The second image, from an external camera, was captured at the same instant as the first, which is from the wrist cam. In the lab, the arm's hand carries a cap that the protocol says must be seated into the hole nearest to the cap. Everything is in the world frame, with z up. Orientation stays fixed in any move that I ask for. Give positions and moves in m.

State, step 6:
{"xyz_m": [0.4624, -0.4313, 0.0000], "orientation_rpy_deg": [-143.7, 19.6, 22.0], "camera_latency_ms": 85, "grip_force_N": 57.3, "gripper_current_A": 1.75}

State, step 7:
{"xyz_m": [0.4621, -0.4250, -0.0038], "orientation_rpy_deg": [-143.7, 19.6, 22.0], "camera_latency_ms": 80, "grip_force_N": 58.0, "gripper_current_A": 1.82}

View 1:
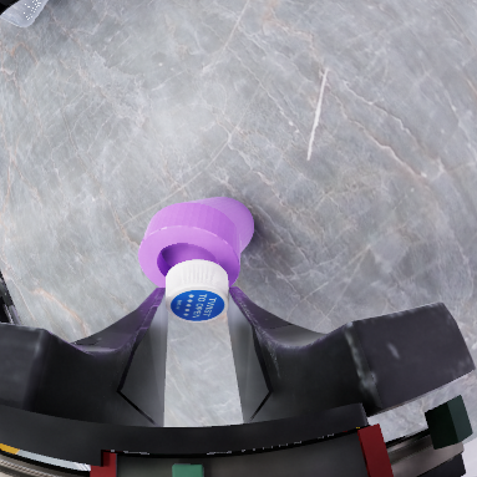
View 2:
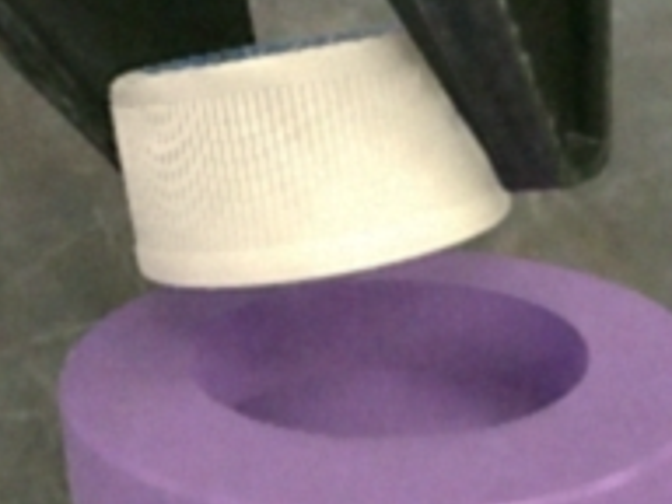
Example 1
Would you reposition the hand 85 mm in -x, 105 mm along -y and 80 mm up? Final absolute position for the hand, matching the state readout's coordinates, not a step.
[0.3771, -0.5300, 0.0762]

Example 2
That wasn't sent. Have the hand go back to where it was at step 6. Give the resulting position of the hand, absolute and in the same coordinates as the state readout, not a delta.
[0.4624, -0.4313, 0.0000]
